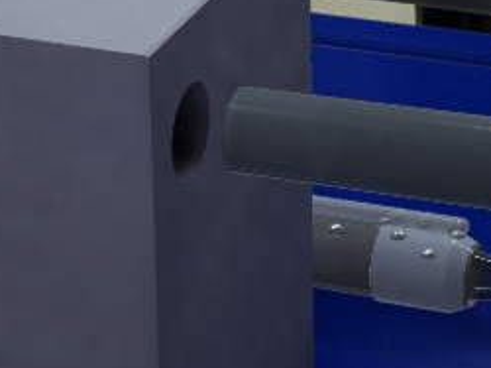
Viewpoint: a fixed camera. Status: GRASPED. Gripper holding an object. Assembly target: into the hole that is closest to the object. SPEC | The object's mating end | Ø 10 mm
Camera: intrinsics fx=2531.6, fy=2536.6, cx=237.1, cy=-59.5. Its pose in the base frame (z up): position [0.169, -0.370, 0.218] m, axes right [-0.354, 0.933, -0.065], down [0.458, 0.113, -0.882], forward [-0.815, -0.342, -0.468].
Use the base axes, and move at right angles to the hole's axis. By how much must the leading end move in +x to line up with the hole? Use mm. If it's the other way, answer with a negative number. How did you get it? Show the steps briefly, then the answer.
Move down in the image ≈ 1.0 mm, along [0.57, 0.00, -0.82]
Move away from the camera ≈ 1.3 mm, along [-0.82, 0.00, -0.57]
x: 1.0 × 0.57 + 1.3 × -0.82 = -0.5 mm
Final answer: -0.5
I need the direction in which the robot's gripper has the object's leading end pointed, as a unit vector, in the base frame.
[0.01, -1.00, -0.01]
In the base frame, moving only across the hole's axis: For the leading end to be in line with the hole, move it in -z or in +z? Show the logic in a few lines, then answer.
Move down in the image ≈ 1.0 mm, along [0.57, 0.00, -0.82]
Move away from the camera ≈ 1.3 mm, along [-0.82, 0.00, -0.57]
z: 1.0 × -0.82 + 1.3 × -0.57 = -1.6 mm
Final answer: -z
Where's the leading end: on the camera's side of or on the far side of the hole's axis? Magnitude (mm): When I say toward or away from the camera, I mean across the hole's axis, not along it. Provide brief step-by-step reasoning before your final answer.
Leading end at [237, 129], hole at [191, 130]
Gap along the axis ≈ 6.0 mm
Pushed straight in, it lands at [188, 121]
Its miss has a component of 3.9 px towards the camera
Scale that way ≈ 3.05 px/mm
Offset = 3.9 / 3.05 = 1.3 mm
Final answer: 1.3 mm to the camera's side
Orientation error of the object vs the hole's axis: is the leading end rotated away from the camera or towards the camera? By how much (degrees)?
0°
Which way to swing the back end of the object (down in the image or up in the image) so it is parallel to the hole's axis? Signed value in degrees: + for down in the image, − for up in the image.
1
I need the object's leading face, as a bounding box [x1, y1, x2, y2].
[221, 86, 251, 171]
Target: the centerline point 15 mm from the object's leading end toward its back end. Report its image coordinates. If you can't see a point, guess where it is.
[361, 145]
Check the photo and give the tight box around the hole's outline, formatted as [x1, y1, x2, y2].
[171, 80, 209, 181]
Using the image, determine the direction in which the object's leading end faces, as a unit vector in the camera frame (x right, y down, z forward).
[-0.94, -0.10, 0.34]
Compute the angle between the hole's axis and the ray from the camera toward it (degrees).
69
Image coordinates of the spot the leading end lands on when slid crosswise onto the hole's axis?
[239, 138]
